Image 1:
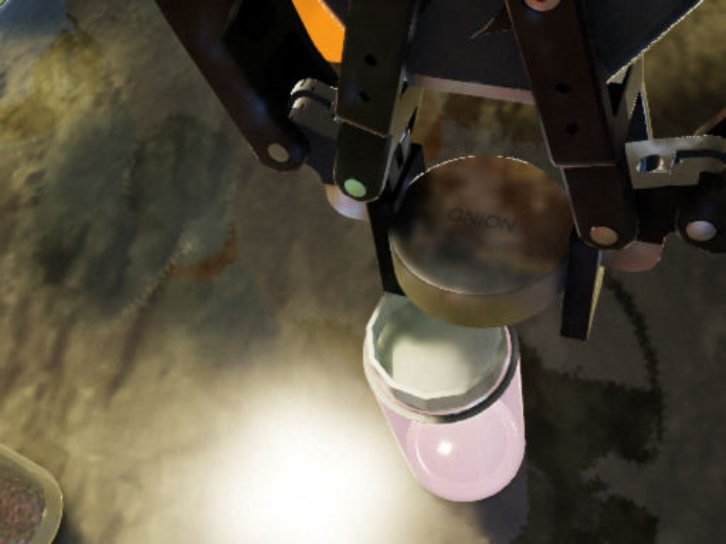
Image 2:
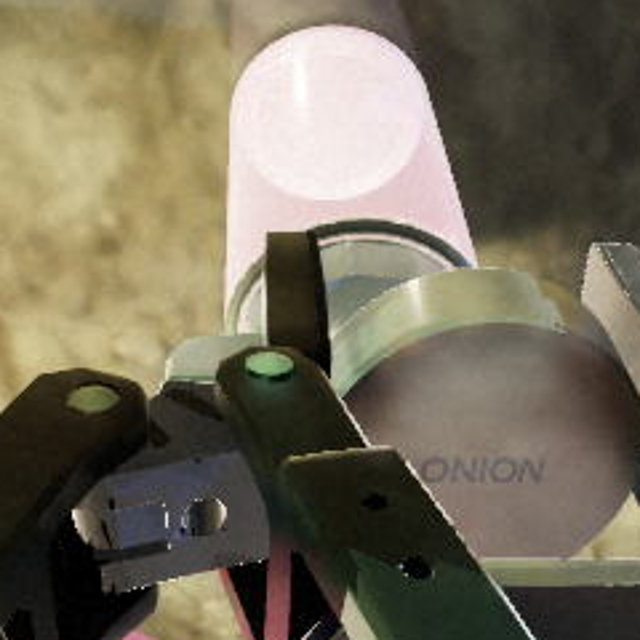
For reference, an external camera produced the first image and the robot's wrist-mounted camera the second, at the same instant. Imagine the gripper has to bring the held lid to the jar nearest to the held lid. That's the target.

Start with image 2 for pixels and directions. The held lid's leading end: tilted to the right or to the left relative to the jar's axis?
Left
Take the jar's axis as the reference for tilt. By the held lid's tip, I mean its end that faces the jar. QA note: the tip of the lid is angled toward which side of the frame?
Left
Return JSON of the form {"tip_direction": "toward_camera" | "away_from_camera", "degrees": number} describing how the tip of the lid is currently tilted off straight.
{"tip_direction": "away_from_camera", "degrees": 6}
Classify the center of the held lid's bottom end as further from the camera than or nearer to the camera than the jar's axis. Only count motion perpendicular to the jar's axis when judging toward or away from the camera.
Nearer
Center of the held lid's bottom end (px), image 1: (482, 254)
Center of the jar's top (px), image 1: (435, 332)
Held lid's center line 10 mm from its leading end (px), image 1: (481, 227)
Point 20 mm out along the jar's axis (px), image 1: (426, 296)
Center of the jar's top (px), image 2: (363, 373)
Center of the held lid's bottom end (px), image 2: (464, 410)
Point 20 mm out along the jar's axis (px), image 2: (374, 463)
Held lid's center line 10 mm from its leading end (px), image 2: (477, 455)
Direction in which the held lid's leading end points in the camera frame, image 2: [-0.03, -0.53, 0.85]
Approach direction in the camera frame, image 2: [-0.02, -0.62, 0.78]
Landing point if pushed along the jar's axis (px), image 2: (442, 307)
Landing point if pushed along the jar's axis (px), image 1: (487, 300)
